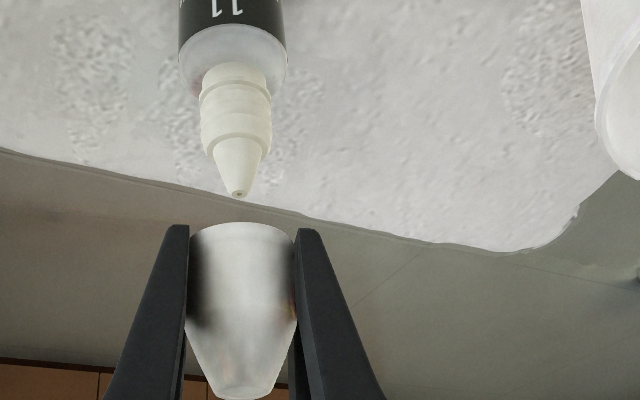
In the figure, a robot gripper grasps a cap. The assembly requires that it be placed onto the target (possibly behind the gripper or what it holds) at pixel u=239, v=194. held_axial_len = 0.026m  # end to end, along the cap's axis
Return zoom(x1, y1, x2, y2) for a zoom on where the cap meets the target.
zoom(50, 80, 370, 400)
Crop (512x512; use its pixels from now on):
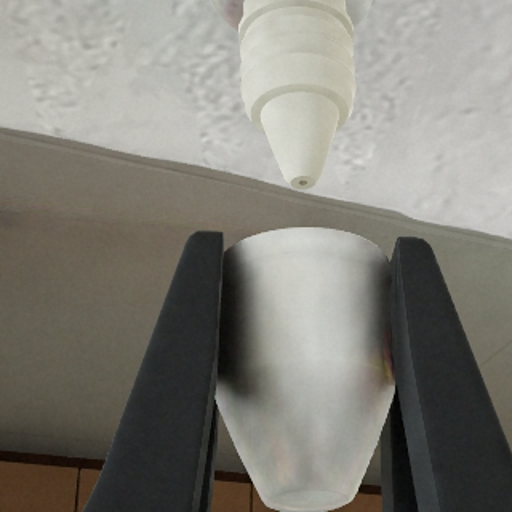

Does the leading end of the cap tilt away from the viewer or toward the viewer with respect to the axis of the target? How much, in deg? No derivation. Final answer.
1° toward

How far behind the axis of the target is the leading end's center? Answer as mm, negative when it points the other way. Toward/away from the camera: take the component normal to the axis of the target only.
2.4

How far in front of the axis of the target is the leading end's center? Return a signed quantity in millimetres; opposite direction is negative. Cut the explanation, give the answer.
-2.4
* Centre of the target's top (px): (302, 182)
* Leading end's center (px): (302, 269)
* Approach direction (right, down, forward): [-0.07, -0.84, 0.53]
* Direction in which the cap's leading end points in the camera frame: [-0.08, -0.85, 0.52]
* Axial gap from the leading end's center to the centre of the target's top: 9.8 mm
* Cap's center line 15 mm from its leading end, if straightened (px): (303, 398)
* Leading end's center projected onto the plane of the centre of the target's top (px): (301, 194)
